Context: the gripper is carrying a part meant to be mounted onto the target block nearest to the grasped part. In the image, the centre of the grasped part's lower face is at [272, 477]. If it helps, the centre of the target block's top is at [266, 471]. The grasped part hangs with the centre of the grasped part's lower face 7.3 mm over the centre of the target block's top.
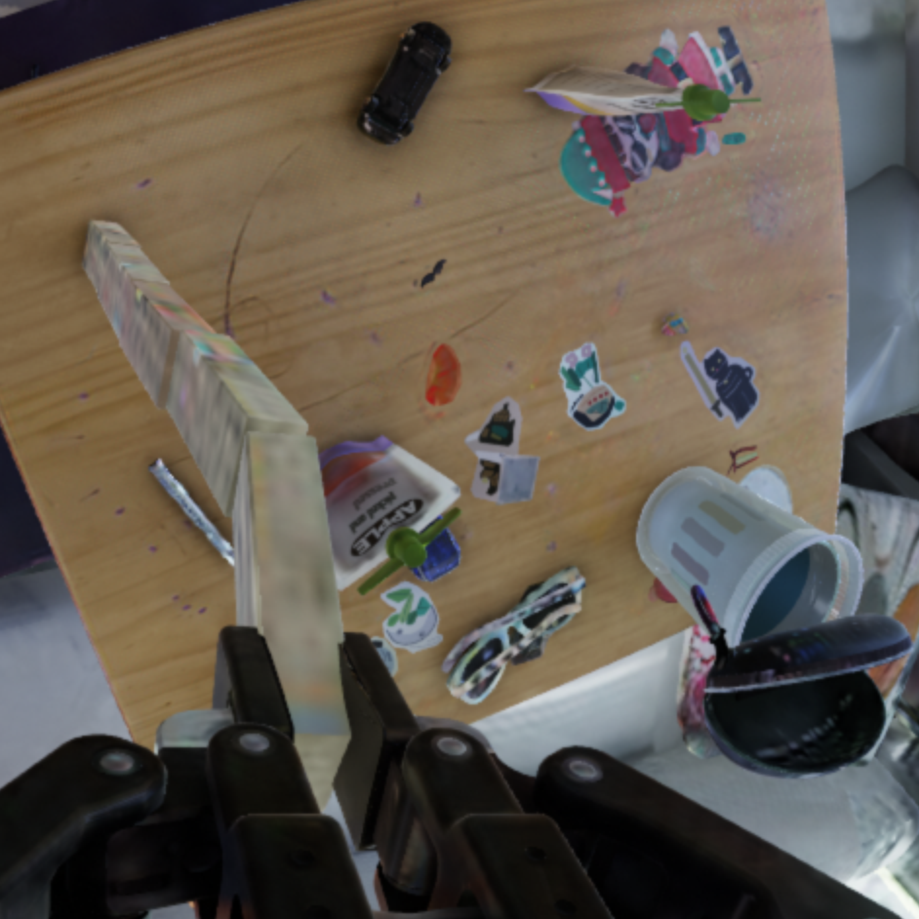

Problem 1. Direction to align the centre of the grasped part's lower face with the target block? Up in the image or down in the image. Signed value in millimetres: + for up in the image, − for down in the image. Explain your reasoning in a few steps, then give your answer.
Leading end at [272, 477], target block at [266, 471]
Gap along the axis ≈ 7.3 mm
Pushed straight on, it lands at [263, 464]
Its miss has a component of 7.4 px up in the image
Scale that way ≈ 4.08 px/mm
Offset = 7.4 / 4.08 = 1.8 mm
=> -1.8

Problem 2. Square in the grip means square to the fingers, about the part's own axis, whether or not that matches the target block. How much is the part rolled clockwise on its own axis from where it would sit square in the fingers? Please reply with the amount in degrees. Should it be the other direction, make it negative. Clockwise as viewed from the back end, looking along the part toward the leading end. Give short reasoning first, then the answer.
Across its leading end, its midline runs from [238, 474] to [306, 479]
Square in the fingers, that would run from [238, 474] to [305, 480]
So it's rolled about 2° counterclockwise
=> -2

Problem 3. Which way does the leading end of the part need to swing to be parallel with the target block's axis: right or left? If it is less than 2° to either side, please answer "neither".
Left

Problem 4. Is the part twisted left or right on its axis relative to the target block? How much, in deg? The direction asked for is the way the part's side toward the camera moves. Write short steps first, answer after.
Across its leading end, its midline runs from [238, 474] to [306, 479]
Matched to the target block, that would run from [239, 471] to [304, 483]
So it's rolled about 8° left
=> 8° left

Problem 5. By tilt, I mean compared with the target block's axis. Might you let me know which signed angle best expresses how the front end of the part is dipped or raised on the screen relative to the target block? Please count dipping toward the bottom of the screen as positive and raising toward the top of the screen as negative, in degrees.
-17°

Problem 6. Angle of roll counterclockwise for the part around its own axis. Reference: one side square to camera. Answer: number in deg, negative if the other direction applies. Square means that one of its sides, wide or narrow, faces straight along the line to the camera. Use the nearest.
-12

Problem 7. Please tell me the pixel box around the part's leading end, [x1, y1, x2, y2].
[231, 429, 315, 520]

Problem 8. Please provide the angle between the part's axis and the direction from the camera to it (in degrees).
41

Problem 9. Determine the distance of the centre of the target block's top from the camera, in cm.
21.9 cm

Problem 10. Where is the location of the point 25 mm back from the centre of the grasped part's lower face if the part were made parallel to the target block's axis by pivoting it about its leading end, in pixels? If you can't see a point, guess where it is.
[308, 527]
